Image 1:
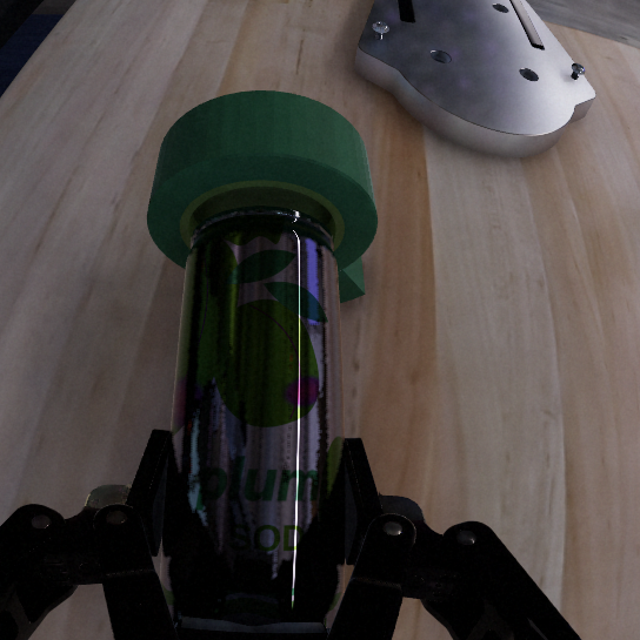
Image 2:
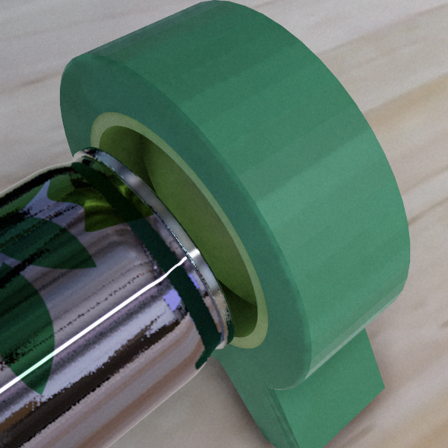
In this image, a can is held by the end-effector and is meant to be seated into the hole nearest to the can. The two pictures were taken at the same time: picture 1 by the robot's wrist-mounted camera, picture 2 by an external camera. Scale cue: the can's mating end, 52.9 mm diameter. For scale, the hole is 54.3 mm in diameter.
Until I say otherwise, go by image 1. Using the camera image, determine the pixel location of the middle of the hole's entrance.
(261, 234)

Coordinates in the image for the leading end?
(262, 244)

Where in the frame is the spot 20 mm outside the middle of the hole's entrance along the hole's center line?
(260, 281)

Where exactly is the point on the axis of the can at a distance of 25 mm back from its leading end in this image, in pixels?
(260, 308)

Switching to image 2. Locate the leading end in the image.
(157, 248)

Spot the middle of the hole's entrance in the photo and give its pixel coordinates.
(175, 237)

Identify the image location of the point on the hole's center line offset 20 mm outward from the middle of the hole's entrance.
(95, 288)

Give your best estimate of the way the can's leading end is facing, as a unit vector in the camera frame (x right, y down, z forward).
[0.67, -0.55, 0.50]

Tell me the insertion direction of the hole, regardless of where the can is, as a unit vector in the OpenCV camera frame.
[0.66, -0.51, 0.55]

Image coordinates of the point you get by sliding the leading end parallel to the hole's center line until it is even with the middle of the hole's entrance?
(175, 237)

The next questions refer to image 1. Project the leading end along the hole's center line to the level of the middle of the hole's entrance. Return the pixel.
(262, 233)

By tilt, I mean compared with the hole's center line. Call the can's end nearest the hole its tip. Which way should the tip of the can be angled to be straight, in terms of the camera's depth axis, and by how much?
Away from the camera, 4°

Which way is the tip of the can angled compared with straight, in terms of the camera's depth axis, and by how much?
Toward the camera, 4°

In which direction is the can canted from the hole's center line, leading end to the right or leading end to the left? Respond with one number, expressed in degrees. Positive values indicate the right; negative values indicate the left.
0

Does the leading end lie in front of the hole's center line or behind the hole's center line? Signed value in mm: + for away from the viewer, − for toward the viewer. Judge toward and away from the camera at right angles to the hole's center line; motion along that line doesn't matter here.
-0.1

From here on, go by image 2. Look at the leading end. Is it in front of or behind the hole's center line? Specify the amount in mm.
0.2 mm in front

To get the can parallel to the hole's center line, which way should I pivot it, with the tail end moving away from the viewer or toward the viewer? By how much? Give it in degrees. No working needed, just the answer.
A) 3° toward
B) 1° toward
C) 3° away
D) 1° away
A
